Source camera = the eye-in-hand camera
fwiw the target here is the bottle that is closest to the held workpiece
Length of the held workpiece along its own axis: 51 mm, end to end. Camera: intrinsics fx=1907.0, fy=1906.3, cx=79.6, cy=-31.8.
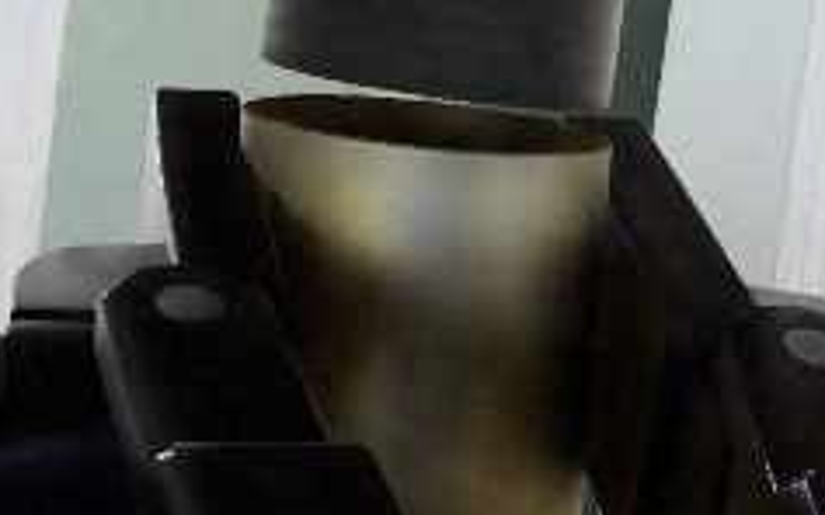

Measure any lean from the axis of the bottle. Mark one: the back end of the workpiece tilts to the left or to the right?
right
